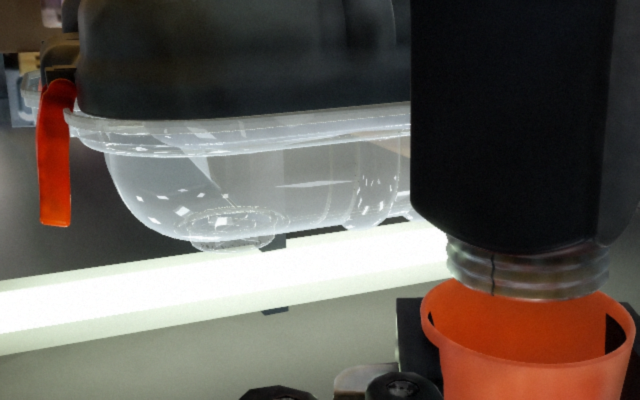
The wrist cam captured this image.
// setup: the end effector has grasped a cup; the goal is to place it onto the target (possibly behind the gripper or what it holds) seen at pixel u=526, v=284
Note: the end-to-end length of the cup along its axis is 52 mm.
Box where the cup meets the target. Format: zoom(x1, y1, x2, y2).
zoom(270, 30, 640, 400)
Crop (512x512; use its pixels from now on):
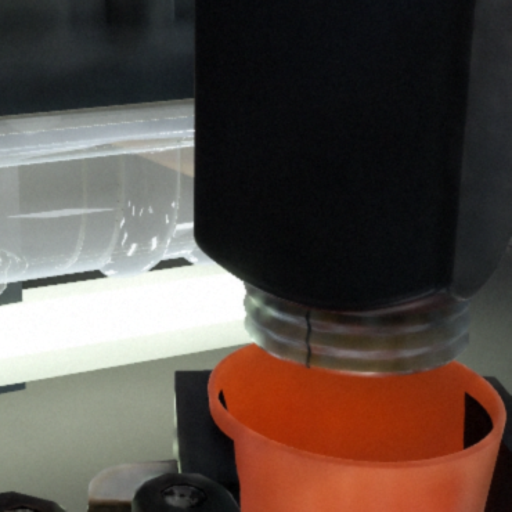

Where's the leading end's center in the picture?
(352, 387)

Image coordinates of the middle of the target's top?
(354, 352)

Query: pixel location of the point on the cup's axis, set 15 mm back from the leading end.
(346, 481)

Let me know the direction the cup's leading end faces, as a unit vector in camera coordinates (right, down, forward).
[-0.03, -0.95, -0.30]

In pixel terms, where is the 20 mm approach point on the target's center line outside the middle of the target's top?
(348, 478)

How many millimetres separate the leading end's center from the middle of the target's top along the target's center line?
4 mm

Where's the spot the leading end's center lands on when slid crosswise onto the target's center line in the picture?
(353, 378)

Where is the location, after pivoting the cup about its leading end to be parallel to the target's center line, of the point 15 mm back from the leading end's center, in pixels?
(347, 483)

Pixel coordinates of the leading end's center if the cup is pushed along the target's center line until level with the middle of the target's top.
(353, 360)

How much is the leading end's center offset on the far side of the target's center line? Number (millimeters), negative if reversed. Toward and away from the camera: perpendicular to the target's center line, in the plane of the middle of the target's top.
-3

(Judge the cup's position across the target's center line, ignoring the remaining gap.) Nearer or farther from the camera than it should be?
nearer

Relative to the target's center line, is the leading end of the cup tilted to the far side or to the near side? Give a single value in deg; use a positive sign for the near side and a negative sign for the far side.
2

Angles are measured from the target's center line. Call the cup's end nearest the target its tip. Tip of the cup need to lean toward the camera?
No

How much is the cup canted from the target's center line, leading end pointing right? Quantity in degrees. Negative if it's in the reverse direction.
1

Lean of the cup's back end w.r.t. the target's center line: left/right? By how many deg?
left, 1 degree
